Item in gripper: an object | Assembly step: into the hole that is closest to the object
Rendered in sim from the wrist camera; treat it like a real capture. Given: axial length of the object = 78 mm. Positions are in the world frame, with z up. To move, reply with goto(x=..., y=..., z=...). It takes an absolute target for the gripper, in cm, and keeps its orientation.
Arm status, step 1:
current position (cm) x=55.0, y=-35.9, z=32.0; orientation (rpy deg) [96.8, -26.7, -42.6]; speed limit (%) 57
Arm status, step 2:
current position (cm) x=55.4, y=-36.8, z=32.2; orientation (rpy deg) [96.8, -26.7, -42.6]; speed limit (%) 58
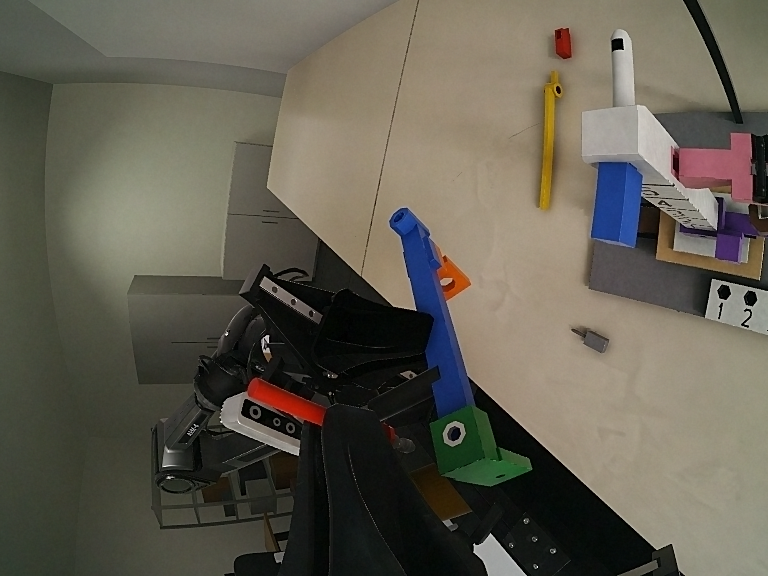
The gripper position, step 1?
x=55.0, y=-35.9, z=32.0
